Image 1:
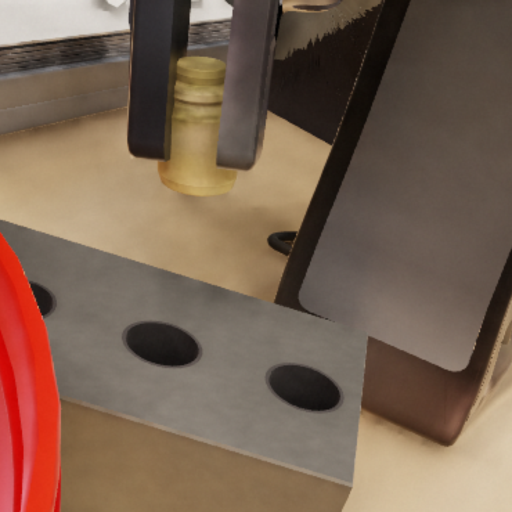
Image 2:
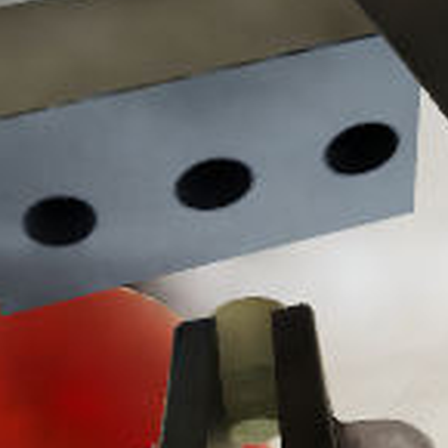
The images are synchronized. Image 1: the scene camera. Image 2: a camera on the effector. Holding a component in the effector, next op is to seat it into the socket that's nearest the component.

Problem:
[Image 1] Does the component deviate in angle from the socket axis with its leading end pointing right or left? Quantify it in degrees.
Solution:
10° right
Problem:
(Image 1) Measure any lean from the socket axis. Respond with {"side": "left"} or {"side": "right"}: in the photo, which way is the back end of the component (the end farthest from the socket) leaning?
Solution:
{"side": "left"}
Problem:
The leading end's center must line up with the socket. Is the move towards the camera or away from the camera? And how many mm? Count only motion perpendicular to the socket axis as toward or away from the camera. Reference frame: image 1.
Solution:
3.3 mm towards
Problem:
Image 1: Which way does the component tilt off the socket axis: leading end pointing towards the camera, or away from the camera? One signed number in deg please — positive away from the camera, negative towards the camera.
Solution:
-3
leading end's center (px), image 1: (197, 183)
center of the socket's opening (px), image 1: (162, 343)
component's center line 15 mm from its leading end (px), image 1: (200, 103)
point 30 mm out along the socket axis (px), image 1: (191, 219)
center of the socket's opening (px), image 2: (214, 185)
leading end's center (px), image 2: (249, 316)
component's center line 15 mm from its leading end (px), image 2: (254, 392)
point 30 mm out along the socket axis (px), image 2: (248, 301)
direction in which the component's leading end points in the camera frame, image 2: [-0.08, -0.72, 0.69]
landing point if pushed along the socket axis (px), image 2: (207, 174)
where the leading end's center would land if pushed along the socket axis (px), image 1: (162, 333)
